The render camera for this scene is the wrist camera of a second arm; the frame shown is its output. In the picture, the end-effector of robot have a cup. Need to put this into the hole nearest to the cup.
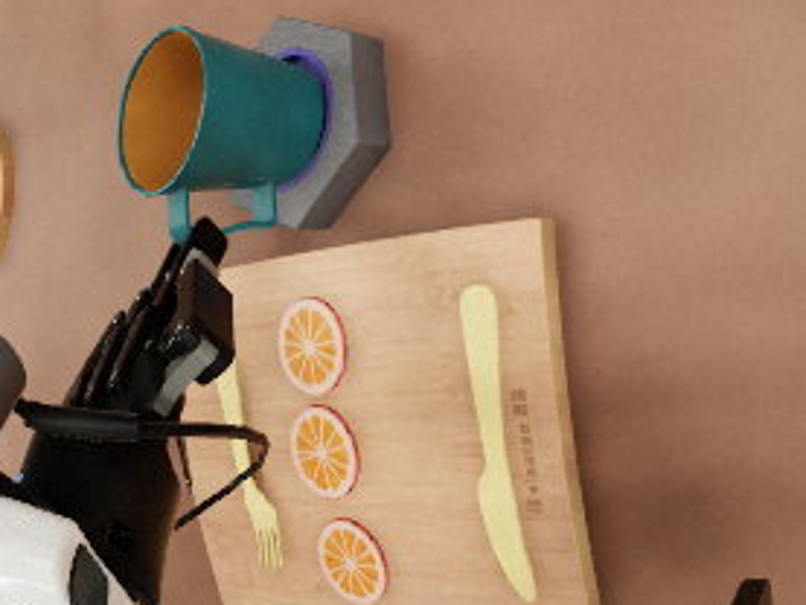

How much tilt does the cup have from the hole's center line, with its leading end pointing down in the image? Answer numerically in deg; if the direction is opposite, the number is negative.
1

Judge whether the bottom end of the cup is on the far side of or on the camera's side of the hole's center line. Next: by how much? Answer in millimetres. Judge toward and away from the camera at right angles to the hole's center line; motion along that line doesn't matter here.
Can't tell exactly from this view: somewhere between 7.0 mm to the camera's side and 5.0 mm to the far side. I'd look again from closer, or from another side.
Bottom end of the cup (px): [283, 126]
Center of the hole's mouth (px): [283, 119]
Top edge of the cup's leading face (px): [296, 66]
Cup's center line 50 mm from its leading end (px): [223, 118]
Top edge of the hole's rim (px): [296, 55]
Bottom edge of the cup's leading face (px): [273, 186]
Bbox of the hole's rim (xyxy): [243, 55, 327, 184]
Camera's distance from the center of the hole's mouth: 50.1 cm

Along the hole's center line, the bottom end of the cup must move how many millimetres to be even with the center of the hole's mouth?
Unclear at this size: about 0 to 17 mm. A closer look would help.
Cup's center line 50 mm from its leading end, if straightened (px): [223, 120]
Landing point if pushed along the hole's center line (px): [287, 126]
